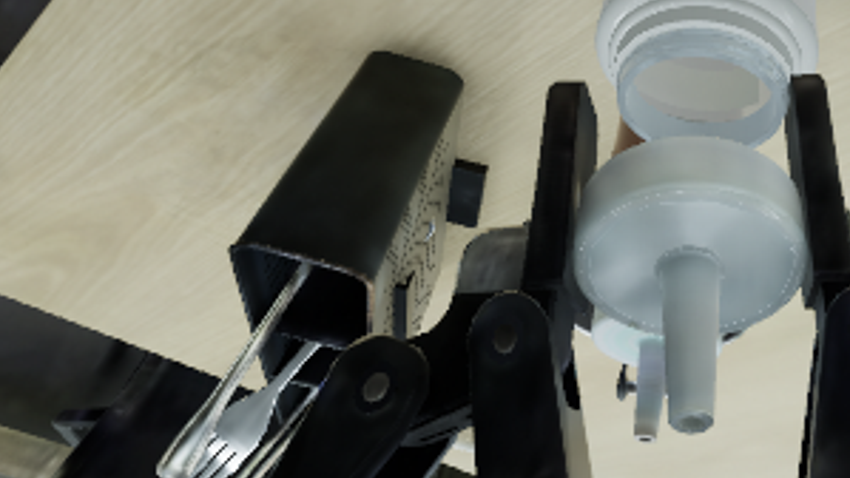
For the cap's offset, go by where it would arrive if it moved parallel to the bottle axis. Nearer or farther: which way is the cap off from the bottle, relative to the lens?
Farther
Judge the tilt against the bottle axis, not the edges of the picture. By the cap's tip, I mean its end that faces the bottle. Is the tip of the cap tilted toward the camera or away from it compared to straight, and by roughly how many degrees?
Away from the camera, 9.6°
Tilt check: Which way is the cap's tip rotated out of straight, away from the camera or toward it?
The tip is rotated 9.6° away from the camera.
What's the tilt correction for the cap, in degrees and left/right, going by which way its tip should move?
4.8° right
